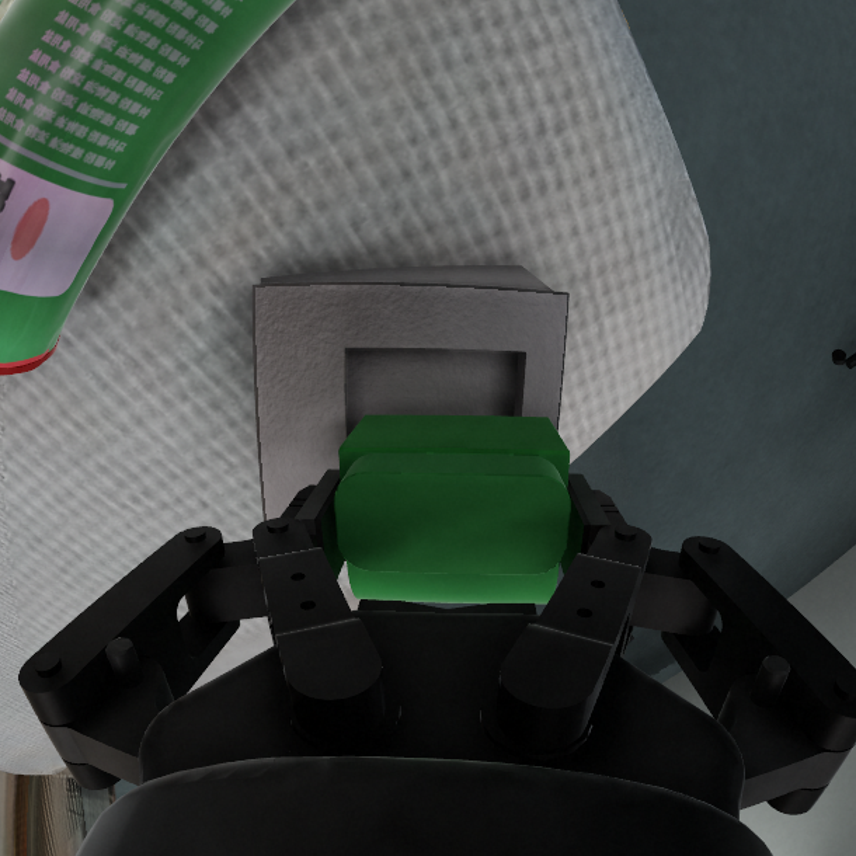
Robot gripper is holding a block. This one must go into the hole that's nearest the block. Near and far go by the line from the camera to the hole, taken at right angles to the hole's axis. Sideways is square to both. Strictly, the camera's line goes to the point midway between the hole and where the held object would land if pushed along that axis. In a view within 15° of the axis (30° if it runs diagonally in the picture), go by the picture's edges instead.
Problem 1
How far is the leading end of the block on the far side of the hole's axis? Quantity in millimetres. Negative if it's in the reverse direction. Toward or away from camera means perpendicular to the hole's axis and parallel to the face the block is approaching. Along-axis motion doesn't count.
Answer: +21
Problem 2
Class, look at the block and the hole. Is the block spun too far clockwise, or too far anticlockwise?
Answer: anticlockwise
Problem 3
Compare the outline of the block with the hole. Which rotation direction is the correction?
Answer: Clockwise
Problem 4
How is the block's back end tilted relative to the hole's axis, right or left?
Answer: Left
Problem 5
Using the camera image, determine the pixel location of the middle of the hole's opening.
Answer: (434,433)
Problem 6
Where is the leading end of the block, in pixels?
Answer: (455,498)
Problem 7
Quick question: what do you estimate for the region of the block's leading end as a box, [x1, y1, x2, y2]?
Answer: [364, 414, 549, 573]
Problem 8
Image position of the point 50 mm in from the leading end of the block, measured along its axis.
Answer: (451,571)
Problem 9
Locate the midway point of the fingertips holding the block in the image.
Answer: (453,504)
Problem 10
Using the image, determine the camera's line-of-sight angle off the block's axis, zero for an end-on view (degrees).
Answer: 22°
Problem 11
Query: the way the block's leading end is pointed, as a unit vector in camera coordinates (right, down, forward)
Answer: [0.06, -0.35, 0.93]
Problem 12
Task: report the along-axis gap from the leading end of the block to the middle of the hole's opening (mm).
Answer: 12 mm
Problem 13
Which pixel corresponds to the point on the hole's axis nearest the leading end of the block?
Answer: (438,443)
